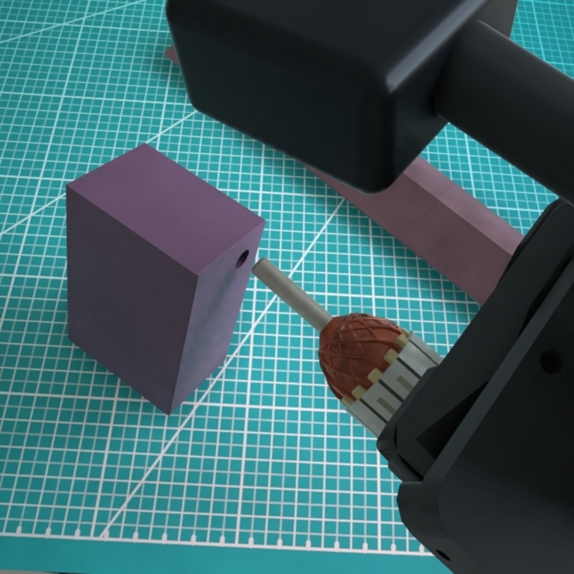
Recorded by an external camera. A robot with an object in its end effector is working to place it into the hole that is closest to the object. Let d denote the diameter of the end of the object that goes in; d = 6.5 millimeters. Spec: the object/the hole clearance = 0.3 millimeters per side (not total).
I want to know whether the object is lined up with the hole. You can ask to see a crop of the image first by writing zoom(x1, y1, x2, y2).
zoom(180, 220, 340, 380)
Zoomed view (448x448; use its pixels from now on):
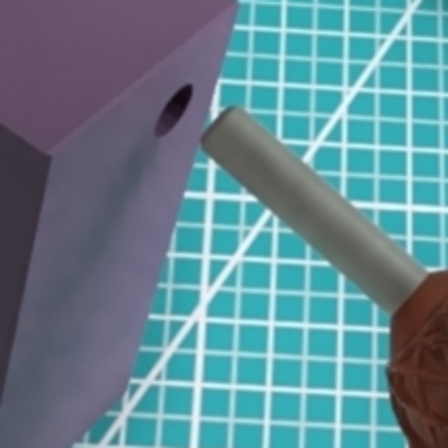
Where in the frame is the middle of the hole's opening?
(173,110)
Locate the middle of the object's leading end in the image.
(214,122)
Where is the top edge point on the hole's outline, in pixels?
(191,84)
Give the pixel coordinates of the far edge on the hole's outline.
(182,116)
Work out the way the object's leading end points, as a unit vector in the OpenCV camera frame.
[-0.75, -0.66, 0.05]
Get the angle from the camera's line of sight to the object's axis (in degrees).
83.4 degrees
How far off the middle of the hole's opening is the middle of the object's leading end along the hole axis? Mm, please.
5.6 mm
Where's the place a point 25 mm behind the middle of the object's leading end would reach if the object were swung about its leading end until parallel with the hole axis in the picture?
(401,247)
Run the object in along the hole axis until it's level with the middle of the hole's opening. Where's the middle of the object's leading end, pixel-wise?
(174,95)
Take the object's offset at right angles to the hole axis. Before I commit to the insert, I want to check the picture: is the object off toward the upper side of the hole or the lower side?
It's off toward the upper side in the picture.
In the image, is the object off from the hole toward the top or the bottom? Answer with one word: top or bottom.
top
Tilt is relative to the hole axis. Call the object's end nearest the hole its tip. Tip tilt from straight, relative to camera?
10.1° toward the camera.
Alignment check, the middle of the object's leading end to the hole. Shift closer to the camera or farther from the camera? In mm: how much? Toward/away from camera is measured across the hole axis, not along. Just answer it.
Farther, 3.0 mm
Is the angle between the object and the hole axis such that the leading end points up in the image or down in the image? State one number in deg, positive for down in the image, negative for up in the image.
-7.6
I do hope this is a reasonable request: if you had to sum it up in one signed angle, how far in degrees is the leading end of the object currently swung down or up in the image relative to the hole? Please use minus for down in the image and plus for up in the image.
+7.6°
